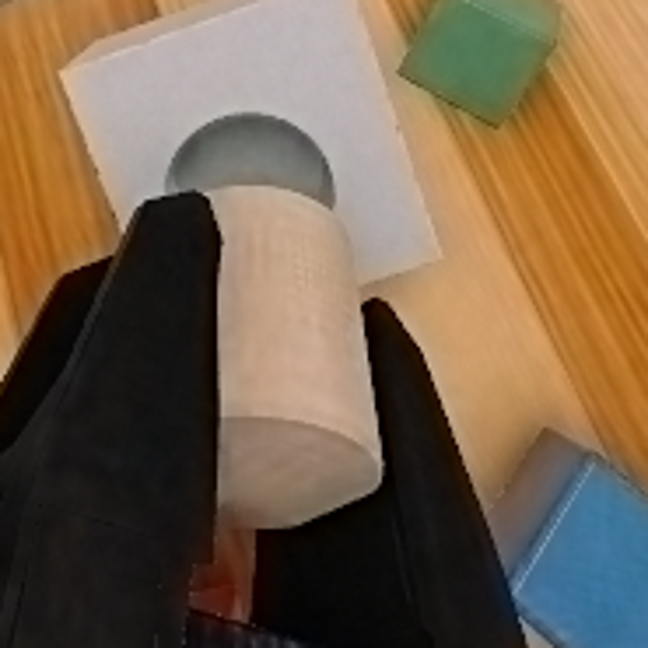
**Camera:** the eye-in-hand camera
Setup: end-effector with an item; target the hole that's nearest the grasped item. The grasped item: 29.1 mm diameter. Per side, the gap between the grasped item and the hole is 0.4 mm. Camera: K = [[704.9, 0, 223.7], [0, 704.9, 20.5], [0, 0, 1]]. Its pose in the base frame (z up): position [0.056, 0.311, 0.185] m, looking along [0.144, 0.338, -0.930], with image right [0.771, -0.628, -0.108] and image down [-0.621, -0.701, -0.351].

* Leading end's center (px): (250, 250)
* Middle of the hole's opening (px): (249, 196)
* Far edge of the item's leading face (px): (254, 308)
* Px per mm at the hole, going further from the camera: 5.5
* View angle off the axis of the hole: 22°
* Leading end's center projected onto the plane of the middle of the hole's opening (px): (248, 197)
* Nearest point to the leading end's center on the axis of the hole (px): (251, 249)

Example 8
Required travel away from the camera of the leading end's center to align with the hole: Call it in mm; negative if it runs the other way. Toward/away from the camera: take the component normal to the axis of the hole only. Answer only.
0

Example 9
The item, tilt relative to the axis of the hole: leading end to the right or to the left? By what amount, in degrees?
Right, 2°

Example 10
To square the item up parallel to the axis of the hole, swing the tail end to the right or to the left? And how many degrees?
Right, 2°

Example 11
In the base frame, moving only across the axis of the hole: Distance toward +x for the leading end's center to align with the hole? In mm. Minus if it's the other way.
0

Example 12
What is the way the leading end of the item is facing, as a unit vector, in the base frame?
[0.50, 0.66, -0.56]

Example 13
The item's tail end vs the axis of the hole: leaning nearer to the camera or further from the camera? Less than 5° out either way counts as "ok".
Further

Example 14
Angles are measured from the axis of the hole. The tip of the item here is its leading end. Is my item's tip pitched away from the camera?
No.

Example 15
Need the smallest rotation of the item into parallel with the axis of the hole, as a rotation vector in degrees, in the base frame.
[-21, 18, 3]
